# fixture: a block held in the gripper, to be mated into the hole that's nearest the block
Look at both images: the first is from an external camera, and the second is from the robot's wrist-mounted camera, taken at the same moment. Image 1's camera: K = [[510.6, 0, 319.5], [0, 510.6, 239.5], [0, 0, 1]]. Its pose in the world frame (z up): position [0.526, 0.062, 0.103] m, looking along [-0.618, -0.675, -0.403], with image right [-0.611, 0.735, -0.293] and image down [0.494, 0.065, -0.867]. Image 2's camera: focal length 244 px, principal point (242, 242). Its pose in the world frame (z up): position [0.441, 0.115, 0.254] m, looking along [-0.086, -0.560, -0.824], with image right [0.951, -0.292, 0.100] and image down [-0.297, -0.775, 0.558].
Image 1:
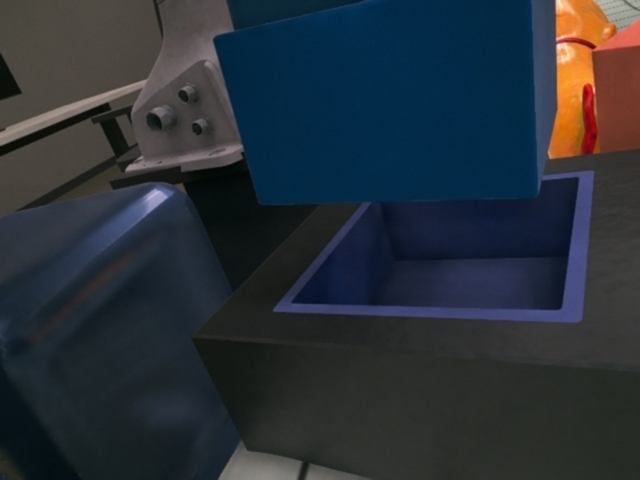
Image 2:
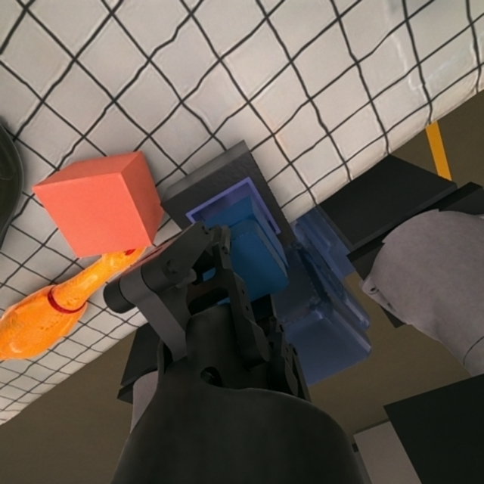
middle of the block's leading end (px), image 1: (418, 153)
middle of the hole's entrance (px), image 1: (442, 236)
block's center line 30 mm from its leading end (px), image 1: (401, 29)
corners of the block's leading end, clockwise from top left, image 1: (257, 205), (353, 129), (557, 109), (538, 198)
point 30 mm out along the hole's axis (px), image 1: (418, 132)
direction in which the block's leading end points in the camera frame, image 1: [0.21, 0.89, 0.41]
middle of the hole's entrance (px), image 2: (235, 223)
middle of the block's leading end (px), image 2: (238, 237)
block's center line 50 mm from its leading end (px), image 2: (239, 269)
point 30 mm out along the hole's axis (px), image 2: (237, 239)
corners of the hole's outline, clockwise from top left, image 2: (190, 215), (247, 181), (276, 231), (225, 258)
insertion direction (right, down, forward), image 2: [-0.10, -0.56, 0.82]
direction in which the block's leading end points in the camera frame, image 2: [-0.03, -0.52, 0.85]
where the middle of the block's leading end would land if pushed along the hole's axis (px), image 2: (236, 224)
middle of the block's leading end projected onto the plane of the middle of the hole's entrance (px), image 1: (438, 237)
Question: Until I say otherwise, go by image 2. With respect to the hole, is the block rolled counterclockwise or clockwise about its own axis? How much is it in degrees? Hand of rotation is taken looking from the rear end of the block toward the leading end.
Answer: counterclockwise, 2°
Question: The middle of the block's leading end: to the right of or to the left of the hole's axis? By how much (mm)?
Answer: right, 0.9 mm
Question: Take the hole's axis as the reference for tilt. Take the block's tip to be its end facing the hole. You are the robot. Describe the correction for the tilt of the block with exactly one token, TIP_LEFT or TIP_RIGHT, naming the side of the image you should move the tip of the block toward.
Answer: TIP_LEFT
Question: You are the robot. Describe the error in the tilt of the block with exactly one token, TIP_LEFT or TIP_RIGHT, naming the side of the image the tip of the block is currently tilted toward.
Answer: TIP_RIGHT
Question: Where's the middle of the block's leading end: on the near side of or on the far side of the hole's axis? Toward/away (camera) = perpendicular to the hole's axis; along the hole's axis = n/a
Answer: far side
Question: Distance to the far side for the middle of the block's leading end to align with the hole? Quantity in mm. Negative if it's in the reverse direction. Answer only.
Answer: -0.7
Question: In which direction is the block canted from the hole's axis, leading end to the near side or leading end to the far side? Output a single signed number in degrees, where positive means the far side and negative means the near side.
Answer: 3
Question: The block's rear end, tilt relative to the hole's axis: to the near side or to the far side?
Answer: near side
